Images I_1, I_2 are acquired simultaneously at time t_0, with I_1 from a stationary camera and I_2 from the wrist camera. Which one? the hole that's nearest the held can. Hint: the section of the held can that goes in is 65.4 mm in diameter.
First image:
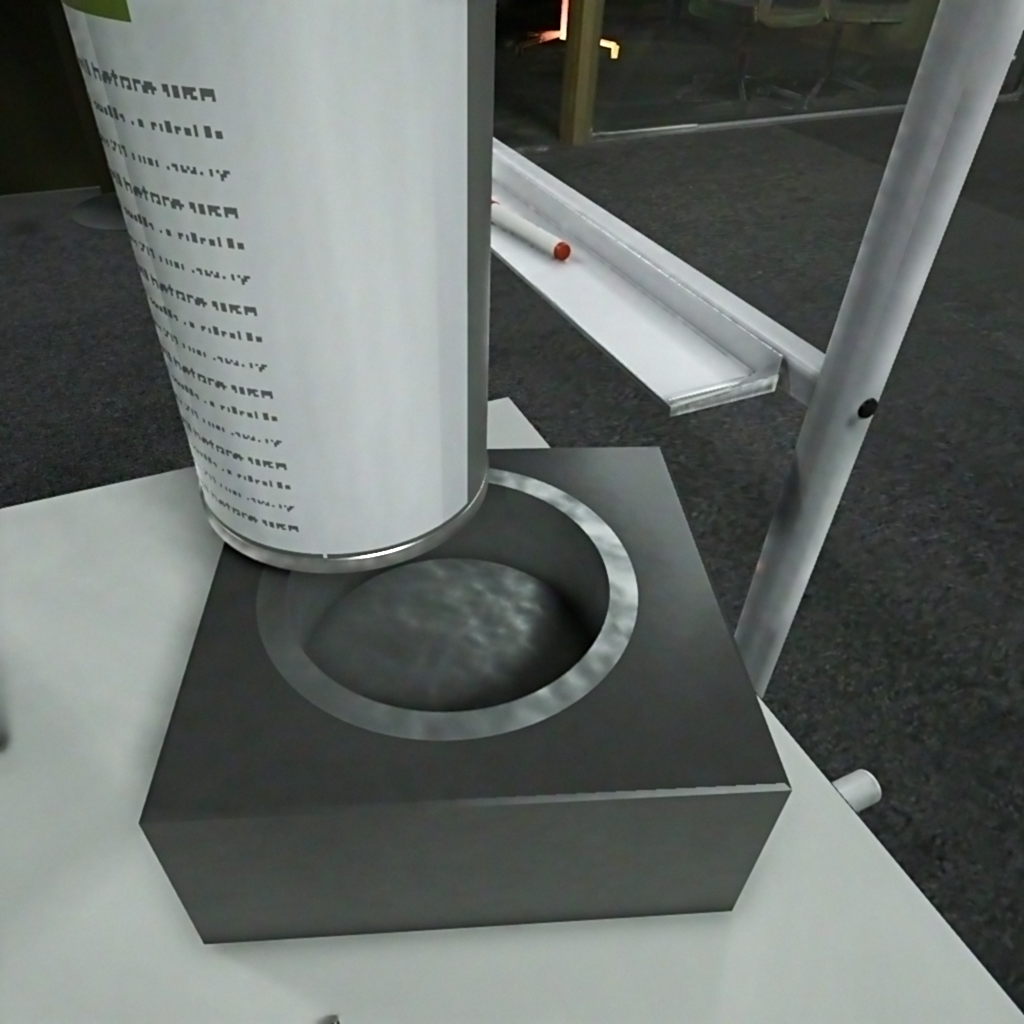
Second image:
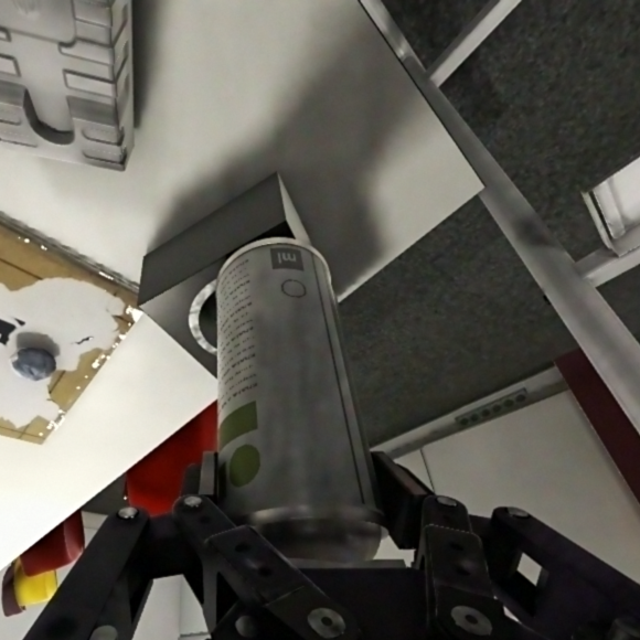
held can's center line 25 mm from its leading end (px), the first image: (337, 381)
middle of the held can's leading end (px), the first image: (349, 473)
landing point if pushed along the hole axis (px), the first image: (353, 503)

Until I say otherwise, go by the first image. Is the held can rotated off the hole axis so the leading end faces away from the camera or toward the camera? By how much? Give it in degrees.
away, 1 degree
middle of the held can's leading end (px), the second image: (272, 290)
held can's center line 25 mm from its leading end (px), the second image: (275, 321)
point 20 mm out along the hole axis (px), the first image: (448, 507)

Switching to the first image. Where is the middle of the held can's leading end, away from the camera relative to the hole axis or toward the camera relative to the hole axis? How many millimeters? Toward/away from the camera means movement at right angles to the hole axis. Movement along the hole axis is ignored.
away, 28.1 mm
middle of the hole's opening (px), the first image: (450, 577)
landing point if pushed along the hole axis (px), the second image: (270, 279)

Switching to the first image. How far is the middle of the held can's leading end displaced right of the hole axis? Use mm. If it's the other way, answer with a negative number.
-20.6
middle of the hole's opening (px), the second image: (251, 321)

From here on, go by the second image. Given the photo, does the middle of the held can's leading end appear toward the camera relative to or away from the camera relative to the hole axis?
toward
